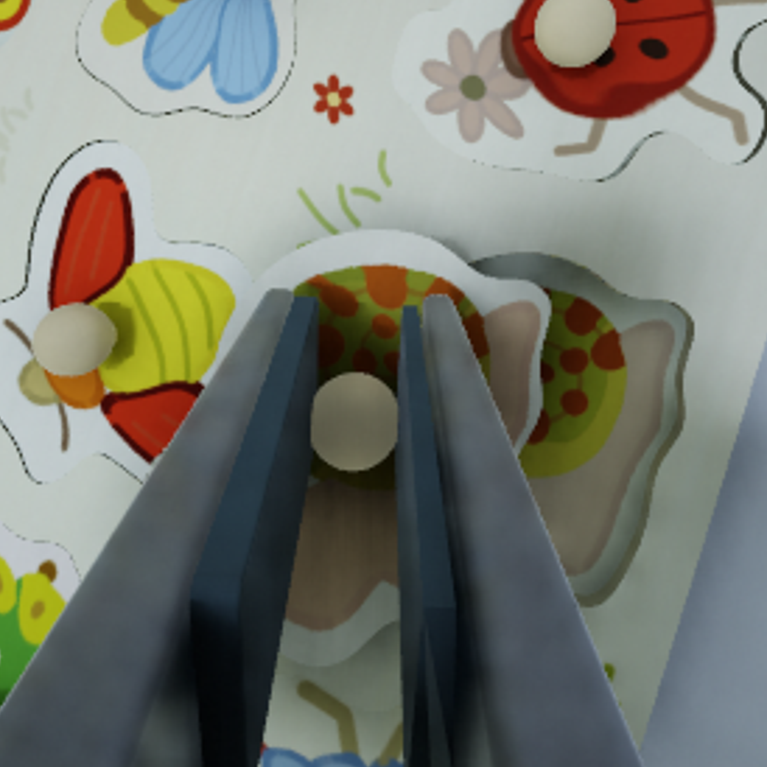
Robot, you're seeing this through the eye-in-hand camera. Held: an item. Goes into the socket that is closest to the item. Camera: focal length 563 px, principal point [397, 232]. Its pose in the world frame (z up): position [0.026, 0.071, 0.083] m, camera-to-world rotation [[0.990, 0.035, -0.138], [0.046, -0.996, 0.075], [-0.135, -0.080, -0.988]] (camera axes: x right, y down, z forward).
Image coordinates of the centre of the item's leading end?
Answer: [344, 451]
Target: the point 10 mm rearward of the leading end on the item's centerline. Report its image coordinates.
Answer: [340, 468]
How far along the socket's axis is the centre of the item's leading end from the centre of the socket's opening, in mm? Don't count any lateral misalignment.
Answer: 13 mm
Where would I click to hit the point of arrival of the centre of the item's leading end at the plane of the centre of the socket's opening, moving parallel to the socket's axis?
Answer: [360, 429]
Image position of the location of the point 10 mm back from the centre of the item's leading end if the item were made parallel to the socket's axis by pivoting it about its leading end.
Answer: [326, 474]
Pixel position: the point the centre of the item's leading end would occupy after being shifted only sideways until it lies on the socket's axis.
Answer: [500, 481]
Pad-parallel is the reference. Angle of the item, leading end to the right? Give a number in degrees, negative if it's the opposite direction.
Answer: 0
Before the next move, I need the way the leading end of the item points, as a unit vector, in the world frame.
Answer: [-0.18, -0.08, -0.98]
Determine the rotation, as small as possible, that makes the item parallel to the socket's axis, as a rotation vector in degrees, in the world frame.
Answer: [5, -10, 0]
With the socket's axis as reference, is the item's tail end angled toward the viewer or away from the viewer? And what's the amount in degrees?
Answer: 7° toward
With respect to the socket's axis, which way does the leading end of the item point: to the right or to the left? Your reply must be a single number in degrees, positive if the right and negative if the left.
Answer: -9
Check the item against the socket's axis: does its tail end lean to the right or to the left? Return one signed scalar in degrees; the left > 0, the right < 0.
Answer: -9
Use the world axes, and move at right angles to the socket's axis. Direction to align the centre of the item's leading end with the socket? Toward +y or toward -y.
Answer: -y
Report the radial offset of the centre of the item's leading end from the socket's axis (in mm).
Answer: 23
